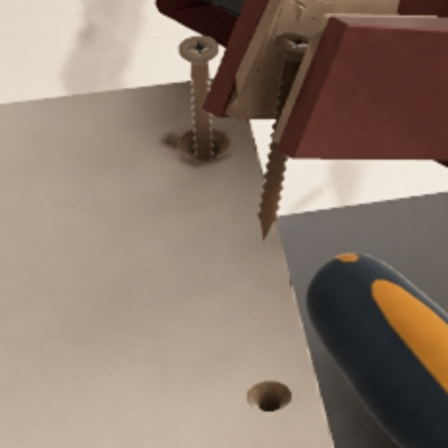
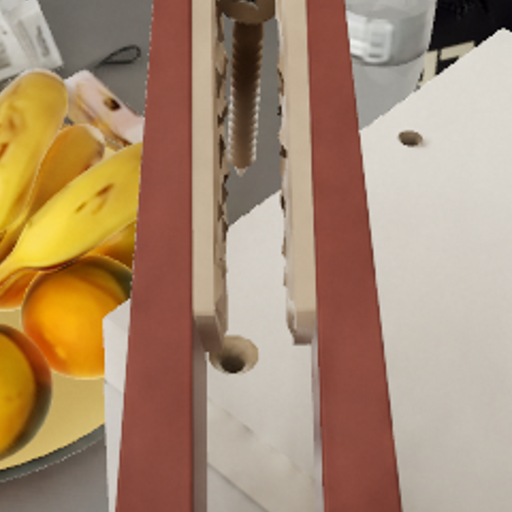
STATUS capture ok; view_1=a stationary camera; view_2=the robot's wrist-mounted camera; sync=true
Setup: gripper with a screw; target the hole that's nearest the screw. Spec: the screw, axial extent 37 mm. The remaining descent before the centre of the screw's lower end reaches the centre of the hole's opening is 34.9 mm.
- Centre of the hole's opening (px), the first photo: (269, 396)
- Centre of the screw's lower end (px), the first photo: (263, 241)
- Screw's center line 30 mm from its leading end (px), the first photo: (291, 78)
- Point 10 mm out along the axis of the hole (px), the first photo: (267, 352)
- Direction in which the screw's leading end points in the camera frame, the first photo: [-0.16, 0.86, 0.49]
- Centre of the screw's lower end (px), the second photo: (240, 177)
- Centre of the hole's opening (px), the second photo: (233, 354)
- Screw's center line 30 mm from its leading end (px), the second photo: (248, 33)
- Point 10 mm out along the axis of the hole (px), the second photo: (236, 308)
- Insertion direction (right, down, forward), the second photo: [-0.05, 0.79, 0.61]
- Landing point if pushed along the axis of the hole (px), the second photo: (230, 352)
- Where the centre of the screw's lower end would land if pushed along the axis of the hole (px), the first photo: (269, 398)
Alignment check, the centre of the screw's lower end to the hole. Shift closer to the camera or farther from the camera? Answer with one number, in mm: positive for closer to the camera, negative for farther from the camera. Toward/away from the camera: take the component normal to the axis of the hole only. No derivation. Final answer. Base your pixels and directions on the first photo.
-0.6
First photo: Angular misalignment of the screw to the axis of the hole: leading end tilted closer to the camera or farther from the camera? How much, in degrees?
Closer, 12°
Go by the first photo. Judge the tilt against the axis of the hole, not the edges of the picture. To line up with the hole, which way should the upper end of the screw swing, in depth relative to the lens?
Toward the lens
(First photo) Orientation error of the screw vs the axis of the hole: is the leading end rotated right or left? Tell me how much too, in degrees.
Left, 10°
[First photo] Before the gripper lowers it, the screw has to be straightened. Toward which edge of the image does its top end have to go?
Left
